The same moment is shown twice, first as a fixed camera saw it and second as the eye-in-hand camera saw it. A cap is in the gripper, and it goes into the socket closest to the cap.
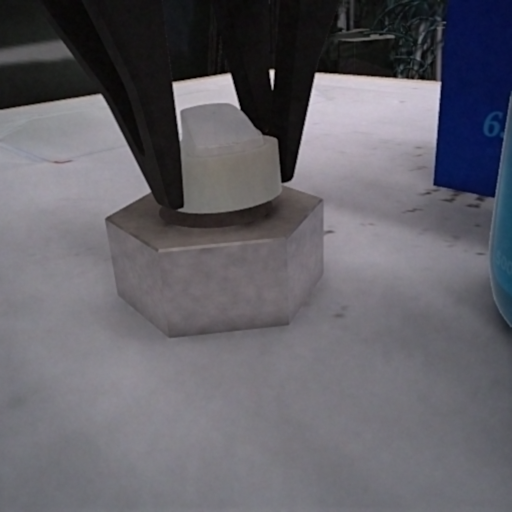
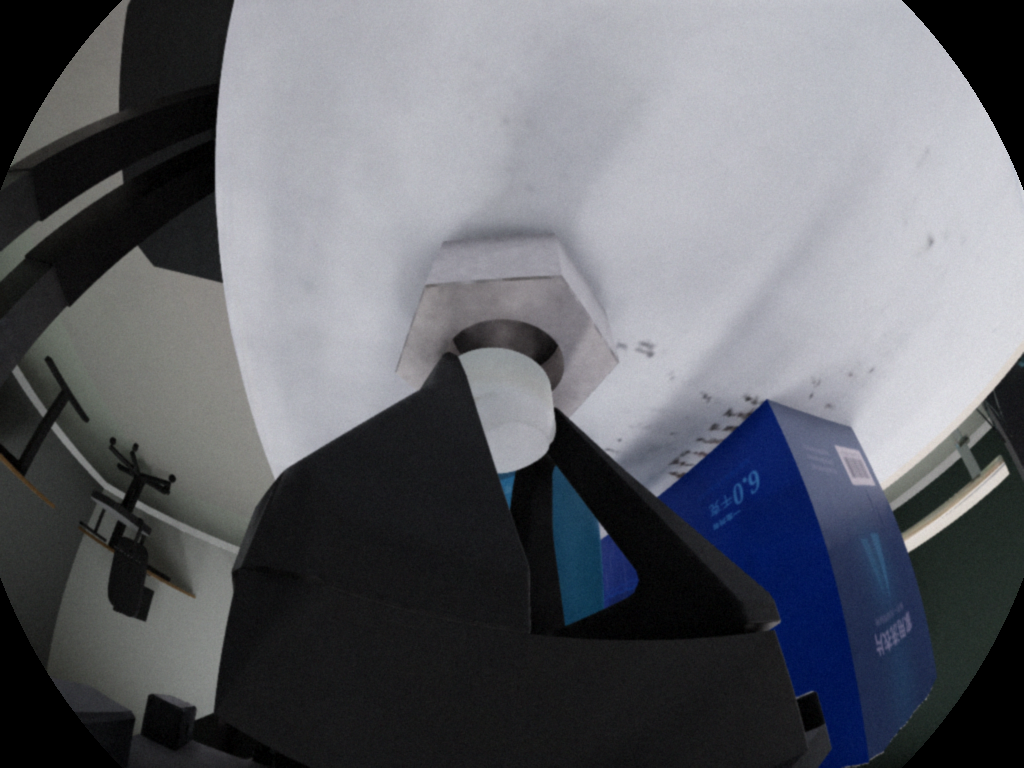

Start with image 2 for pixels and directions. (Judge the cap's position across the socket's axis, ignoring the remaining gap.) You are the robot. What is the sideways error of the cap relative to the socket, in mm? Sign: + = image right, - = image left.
-2.1 mm

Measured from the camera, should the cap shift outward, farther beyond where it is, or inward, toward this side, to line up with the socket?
Inward

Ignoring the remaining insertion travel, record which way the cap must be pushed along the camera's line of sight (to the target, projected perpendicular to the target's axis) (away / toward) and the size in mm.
Toward, 5.6 mm

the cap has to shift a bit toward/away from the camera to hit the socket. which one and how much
toward, 5.6 mm

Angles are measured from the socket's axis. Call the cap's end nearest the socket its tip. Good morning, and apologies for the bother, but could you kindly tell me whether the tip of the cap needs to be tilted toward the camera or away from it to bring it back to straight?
Toward

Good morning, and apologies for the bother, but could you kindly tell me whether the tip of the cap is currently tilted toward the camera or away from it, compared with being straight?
Away

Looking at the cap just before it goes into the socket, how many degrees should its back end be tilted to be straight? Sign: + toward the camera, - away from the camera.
-5°
